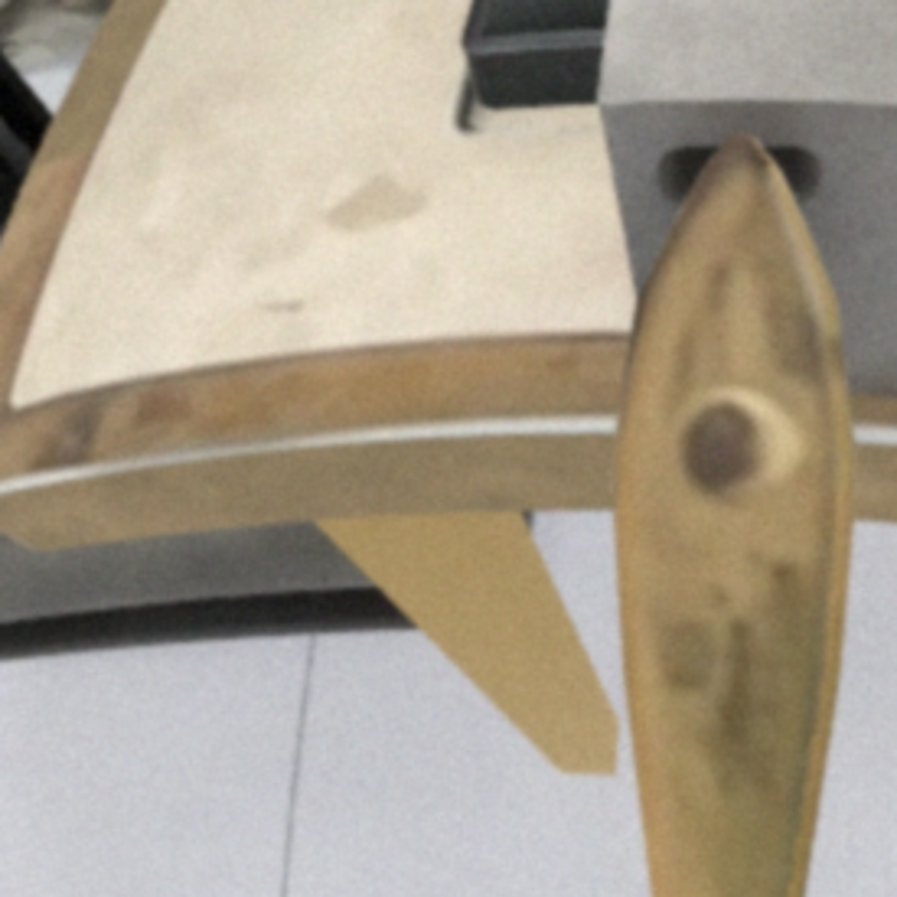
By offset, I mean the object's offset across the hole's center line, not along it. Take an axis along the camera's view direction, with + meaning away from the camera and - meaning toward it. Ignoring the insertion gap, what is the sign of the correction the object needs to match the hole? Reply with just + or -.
+
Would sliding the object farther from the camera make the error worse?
No
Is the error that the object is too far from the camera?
No
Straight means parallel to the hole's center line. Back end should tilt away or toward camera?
toward
